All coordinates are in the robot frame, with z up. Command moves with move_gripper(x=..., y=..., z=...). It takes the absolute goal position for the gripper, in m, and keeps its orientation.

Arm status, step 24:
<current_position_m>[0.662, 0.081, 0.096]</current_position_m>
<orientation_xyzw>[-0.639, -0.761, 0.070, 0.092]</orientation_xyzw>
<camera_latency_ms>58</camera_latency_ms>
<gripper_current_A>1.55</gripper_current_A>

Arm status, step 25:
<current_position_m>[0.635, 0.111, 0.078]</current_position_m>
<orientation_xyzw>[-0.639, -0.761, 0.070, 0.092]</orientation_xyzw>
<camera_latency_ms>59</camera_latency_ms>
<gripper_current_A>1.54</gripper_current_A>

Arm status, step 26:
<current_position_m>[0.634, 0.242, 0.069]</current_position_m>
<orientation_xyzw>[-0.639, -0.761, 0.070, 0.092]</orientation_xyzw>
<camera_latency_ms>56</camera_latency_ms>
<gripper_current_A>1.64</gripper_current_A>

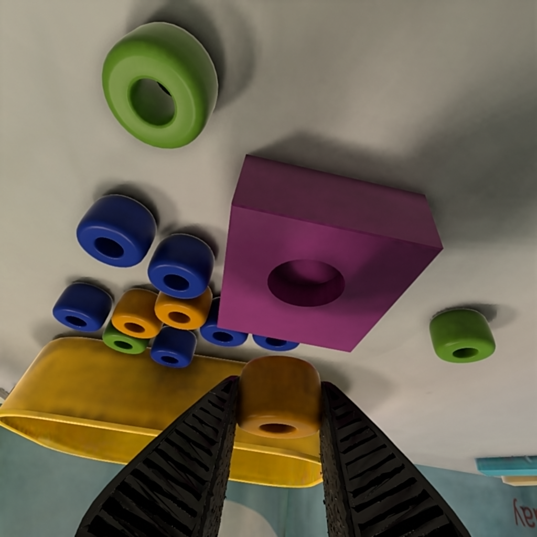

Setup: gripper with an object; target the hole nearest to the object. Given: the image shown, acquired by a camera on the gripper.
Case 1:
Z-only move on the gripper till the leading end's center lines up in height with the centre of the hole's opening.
move_gripper(x=0.634, y=0.242, z=0.041)

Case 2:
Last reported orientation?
[-0.639, -0.761, 0.070, 0.092]

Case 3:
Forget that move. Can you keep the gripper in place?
move_gripper(x=0.634, y=0.242, z=0.069)

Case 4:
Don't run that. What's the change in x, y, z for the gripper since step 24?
[-0.028, 0.161, -0.027]

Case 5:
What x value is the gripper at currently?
0.634 m
